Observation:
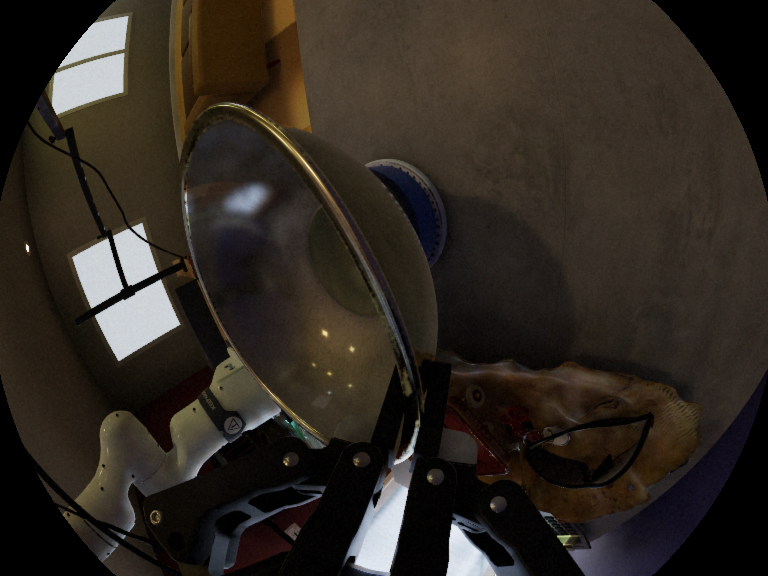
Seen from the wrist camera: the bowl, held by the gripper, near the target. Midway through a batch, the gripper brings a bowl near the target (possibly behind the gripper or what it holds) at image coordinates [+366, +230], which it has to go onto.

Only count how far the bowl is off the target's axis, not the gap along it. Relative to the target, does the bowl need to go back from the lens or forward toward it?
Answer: Back from the lens, 8 mm.
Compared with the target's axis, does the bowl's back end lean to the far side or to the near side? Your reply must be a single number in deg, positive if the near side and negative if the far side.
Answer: 0
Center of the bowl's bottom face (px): (348, 262)
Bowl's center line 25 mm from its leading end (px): (320, 277)
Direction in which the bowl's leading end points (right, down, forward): [0.60, -0.43, 0.68]
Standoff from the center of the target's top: 35 mm
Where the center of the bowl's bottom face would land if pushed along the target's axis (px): (382, 245)
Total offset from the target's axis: 17 mm
